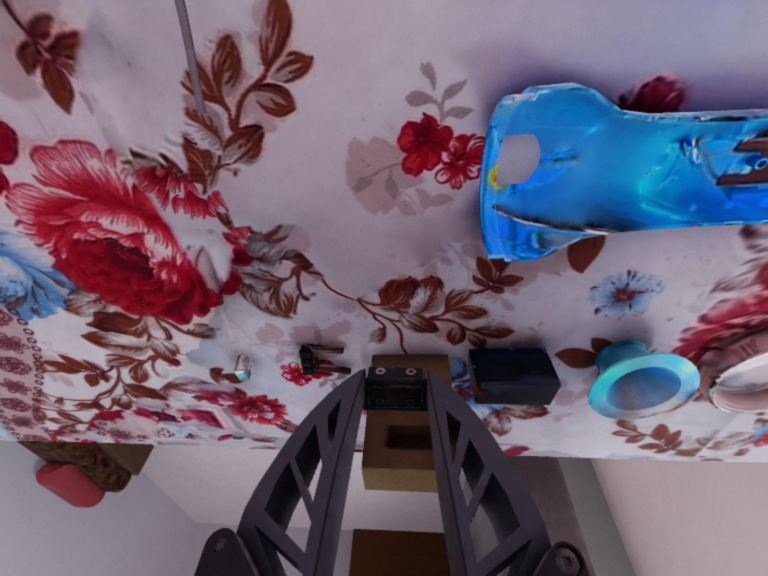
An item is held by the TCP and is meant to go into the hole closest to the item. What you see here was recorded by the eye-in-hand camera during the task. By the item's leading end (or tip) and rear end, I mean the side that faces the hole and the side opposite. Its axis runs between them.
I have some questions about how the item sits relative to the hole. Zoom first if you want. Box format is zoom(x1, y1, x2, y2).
zoom(320, 340, 490, 510)
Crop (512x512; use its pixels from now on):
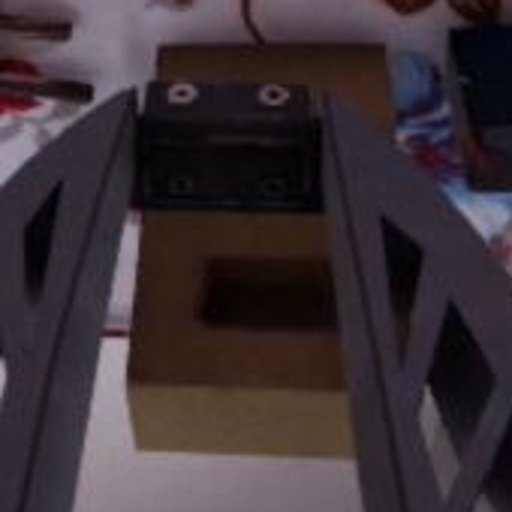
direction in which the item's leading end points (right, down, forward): [0.02, 0.91, 0.42]

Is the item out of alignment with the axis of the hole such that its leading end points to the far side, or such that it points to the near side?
near side

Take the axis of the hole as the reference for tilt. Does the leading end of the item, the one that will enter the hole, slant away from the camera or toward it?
toward
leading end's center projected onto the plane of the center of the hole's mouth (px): [231, 318]

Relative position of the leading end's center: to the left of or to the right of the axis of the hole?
left

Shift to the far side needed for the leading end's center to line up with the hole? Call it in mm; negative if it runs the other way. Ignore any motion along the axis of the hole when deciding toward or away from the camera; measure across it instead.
4.5

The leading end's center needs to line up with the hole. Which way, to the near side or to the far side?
far side
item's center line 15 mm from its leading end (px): [227, 99]
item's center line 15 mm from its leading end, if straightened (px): [226, 122]
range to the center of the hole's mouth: 18.8 cm
